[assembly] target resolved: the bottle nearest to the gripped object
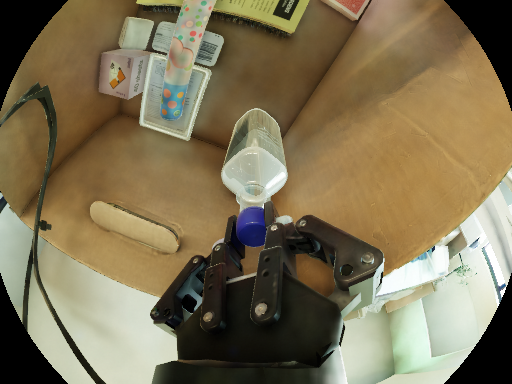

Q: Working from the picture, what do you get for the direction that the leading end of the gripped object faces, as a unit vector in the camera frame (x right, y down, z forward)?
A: [-0.04, -0.53, 0.85]

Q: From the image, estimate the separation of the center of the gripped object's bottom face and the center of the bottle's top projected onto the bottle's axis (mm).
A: 6.2 mm

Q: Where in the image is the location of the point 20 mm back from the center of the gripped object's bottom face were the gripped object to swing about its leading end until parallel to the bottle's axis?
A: (253, 238)

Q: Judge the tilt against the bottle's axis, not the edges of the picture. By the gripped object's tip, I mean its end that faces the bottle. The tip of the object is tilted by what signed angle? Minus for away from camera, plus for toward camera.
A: -13°

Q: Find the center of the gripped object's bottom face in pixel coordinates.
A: (254, 218)

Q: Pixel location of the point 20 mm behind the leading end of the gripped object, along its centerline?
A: (254, 234)

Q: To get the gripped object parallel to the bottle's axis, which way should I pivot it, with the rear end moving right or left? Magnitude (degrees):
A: Left, 3°

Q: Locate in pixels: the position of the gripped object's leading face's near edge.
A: (254, 205)

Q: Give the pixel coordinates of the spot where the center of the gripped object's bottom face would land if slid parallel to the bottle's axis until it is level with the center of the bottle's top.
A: (254, 213)

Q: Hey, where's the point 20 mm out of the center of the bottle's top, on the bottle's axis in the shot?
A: (251, 231)
